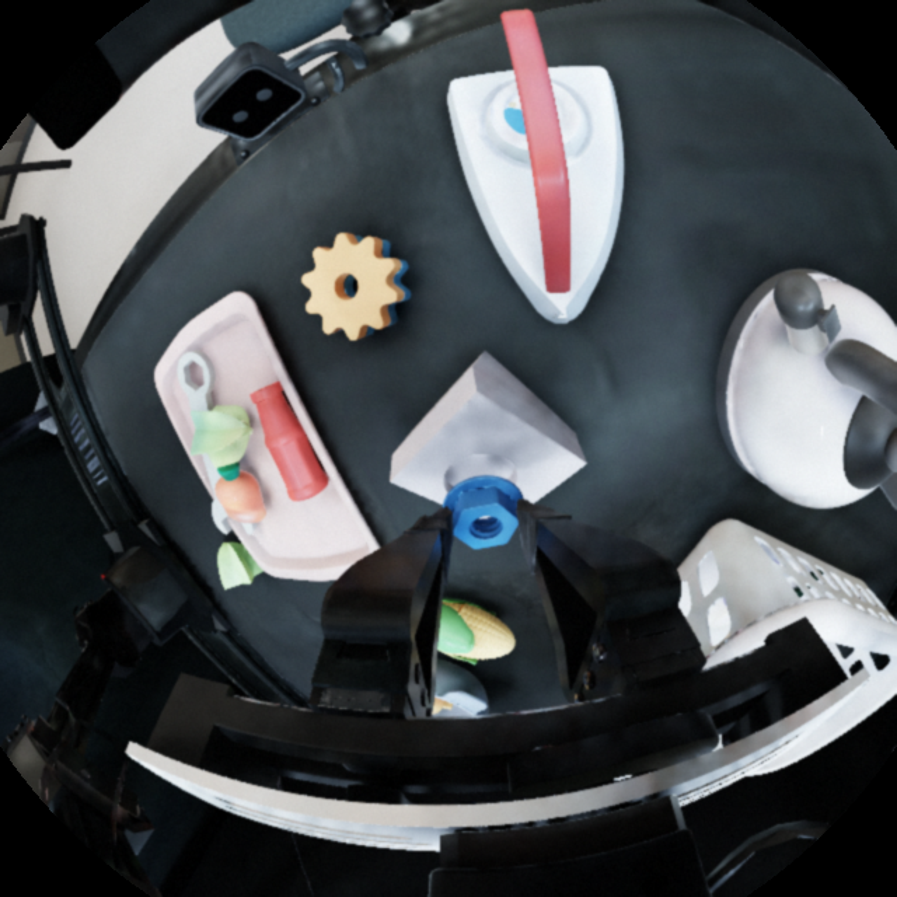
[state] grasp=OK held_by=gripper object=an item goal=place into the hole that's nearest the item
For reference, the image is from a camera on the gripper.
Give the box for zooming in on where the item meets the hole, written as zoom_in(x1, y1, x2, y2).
zoom_in(380, 390, 540, 550)
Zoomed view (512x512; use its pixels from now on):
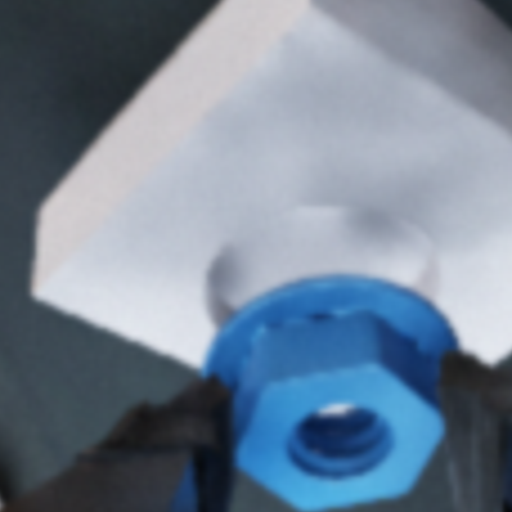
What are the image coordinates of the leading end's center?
(332, 374)
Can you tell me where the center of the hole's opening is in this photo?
(323, 289)
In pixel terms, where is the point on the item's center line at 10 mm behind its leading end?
(338, 429)
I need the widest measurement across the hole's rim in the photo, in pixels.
240 px
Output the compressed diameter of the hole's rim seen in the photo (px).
156 px
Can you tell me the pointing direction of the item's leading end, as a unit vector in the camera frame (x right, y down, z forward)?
[-0.01, -0.56, 0.83]
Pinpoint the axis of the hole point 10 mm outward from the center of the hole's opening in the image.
(330, 342)
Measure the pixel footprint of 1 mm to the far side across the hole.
4.4
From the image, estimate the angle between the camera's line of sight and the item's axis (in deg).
44 degrees
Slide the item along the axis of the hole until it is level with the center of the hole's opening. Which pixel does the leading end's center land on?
(315, 253)
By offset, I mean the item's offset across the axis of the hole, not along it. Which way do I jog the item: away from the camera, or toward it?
away
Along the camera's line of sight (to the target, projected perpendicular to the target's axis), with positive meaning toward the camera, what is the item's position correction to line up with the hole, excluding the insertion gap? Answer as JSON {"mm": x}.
{"mm": -8.0}
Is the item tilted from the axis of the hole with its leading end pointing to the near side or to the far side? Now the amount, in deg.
far side, 10 degrees
